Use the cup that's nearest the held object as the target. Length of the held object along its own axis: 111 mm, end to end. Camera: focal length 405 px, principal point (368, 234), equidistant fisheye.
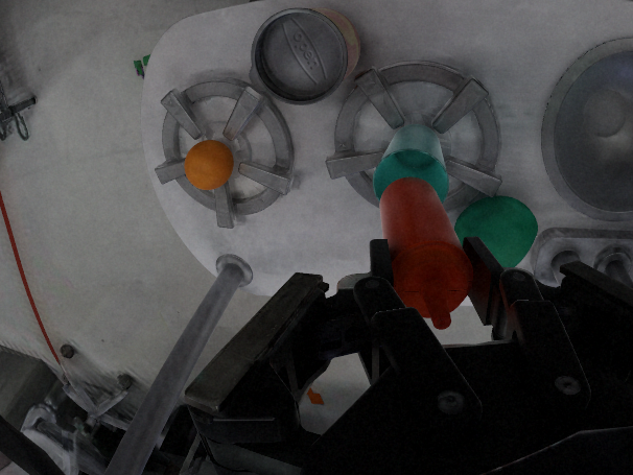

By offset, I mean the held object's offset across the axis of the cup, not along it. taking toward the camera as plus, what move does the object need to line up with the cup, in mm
+2 mm
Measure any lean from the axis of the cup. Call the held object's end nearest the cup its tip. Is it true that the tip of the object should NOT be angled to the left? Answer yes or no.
yes
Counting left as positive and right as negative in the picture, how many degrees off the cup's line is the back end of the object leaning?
-8°
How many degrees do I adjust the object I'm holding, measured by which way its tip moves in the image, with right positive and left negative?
8°
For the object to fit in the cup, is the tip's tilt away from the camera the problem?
Yes
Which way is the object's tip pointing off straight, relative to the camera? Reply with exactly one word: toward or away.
away
